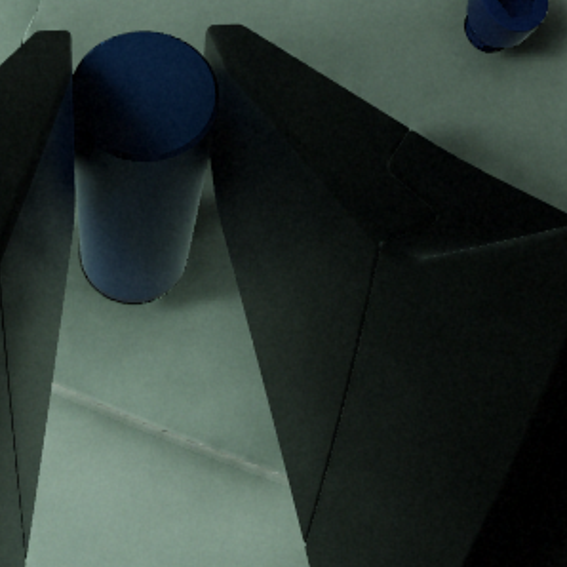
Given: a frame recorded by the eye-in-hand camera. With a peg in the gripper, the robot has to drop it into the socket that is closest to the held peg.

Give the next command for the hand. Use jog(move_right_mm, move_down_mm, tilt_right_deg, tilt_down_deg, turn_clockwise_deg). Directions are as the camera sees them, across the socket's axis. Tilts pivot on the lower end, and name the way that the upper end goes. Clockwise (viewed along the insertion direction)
jog(0.3, -1.5, 0, 12, 0)
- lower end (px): x=134, y=253
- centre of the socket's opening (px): x=133, y=250
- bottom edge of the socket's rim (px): x=135, y=304
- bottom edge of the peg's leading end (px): x=135, y=303
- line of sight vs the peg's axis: 20.1°
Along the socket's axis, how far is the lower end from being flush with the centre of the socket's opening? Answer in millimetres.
Hard to tell from nearly end-on: probably 2 to 19 mm. A look from the side would help.
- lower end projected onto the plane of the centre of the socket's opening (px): x=132, y=260
